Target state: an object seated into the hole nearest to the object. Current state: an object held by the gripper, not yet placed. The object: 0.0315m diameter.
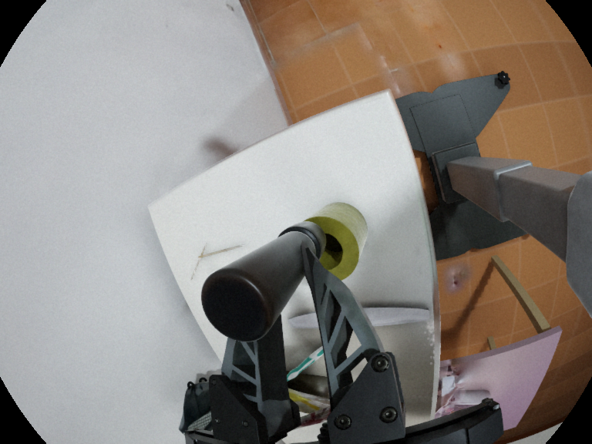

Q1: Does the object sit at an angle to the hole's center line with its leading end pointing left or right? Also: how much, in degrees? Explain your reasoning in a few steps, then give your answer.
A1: Leading end at (307, 240)
50 mm back along its center line: (290, 256)
If it were straight, that would be at (277, 267)
The difference has a component of 12.3 px right
At about 1.54 px/mm, that's 12.3 / 1.54 = 8.0 mm
Its tail end leans asin(8.0 / 50) = 9° that way, so its leading end points left
=> Left, 9°
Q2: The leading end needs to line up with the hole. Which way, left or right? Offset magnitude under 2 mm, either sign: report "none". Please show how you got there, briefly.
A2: Leading end at (307, 240), hole at (322, 251)
Gap along the axis ≈ 4.9 mm
Pushed straight in, it lands at (309, 238)
Its miss has a component of 13.9 px left
Scale that way ≈ 1.18 px/mm
Offset = 13.9 / 1.18 = 11.8 mm
=> Right
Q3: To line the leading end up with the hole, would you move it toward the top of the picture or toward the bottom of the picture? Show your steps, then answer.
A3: Leading end at (307, 240), hole at (322, 251)
Gap along the axis ≈ 4.9 mm
Pushed straight in, it lands at (309, 238)
Its miss has a component of 11.4 px toward the top of the picture
Scale that way ≈ 1.14 px/mm
Offset = 11.4 / 1.14 = 10.0 mm
=> Down
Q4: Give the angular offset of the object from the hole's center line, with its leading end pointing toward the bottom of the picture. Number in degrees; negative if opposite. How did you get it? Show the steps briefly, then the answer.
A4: Leading end at (307, 240)
50 mm back along its center line: (290, 256)
If it were straight, that would be at (277, 267)
The difference has a component of 13.4 px toward the top of the picture
At about 1.49 px/mm, that's 13.4 / 1.49 = 9.0 mm
Its tail end leans asin(9.0 / 50) = 10° that way, so its leading end points toward the bottom of the picture
=> 10
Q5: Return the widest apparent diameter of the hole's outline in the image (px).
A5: 41 px
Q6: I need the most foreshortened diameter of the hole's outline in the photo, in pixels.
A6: 36 px
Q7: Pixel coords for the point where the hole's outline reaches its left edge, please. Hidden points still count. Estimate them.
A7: (303, 248)
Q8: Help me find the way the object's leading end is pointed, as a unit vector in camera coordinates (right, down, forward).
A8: [0.24, -0.11, 0.96]
